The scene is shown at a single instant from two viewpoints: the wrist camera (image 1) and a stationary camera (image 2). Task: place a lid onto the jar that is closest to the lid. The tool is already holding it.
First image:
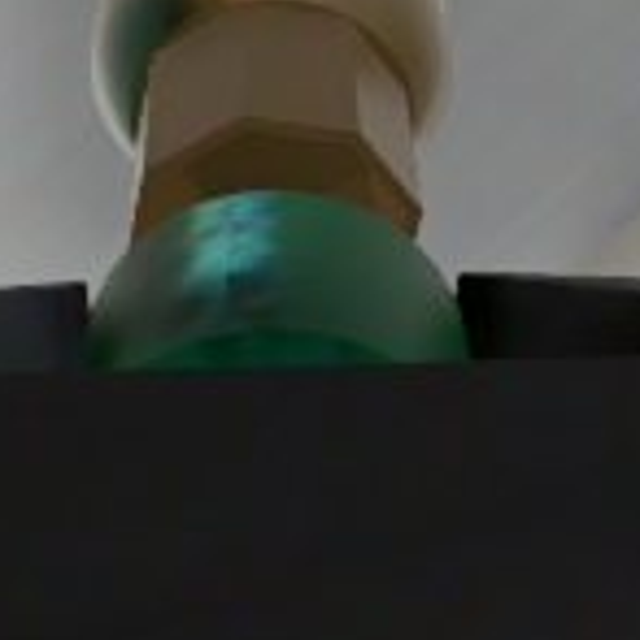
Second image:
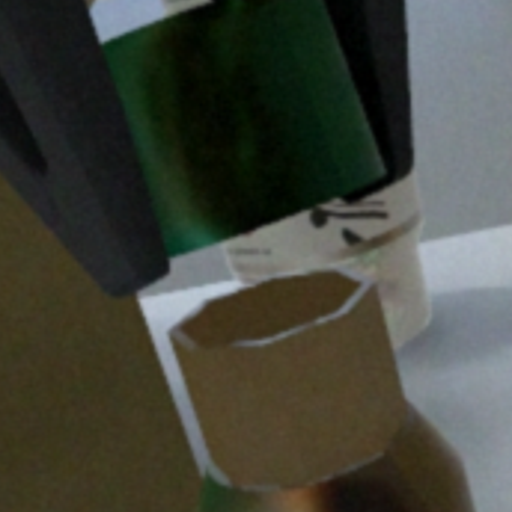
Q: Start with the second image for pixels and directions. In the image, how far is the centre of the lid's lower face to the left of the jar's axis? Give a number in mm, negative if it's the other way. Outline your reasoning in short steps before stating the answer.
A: Leading end at (258, 218), jar at (269, 305)
Gap along the axis ≈ 11.5 mm
Pushed straight on, it lands at (284, 308)
Its miss has a component of 13.6 px to the right
Scale that way ≈ 8.09 px/mm
Offset = 13.6 / 8.09 = 1.7 mm
=> -1.7
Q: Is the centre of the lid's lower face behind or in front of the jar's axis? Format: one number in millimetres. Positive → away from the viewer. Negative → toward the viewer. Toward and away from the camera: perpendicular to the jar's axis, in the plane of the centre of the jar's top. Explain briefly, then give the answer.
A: The second image: leading end at (258, 218), jar at (269, 305)
The first image: leading end at (276, 358), jar at (273, 237)
Let g be the gap along the axis, d the offset away from the second image's camera, and s the offset to the right in the second image
s ≈ 1.7 mm
In the second image it looks 10.1 mm out along the axis: 0.96 g + 0.29 d = 10.1
In the first image it looks 10.0 mm out along the axis: 0.62 g - 0.7 d + 0.36 s = 10.0
Solving: g = 11.5 mm, d = -3.2 mm
=> -3.2
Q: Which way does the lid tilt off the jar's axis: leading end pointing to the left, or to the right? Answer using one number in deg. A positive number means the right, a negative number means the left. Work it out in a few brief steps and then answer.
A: Leading end at (258, 218)
20 mm back along its center line: (194, 51)
If it were straight, that would be at (207, 46)
The difference has a component of 13.3 px to the left
At about 8.93 px/mm, that's 13.3 / 8.93 = 1.5 mm
Its tail end leans asin(1.5 / 20) = 4° that way, so its leading end points to the right
=> 4
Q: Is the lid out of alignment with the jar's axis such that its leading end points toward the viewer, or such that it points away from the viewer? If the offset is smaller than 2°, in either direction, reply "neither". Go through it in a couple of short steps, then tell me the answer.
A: If it were straight, the lid would be seen about 77° from end-on
It's seen about 86° from end-on
Its tail end leans 86 - 77 = 9° away from the viewer, so its leading end points toward the viewer
=> toward
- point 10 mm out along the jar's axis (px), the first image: (274, 313)
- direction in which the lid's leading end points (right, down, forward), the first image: [-0.04, -0.29, 0.95]
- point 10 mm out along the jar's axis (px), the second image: (246, 229)
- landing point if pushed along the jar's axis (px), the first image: (274, 269)
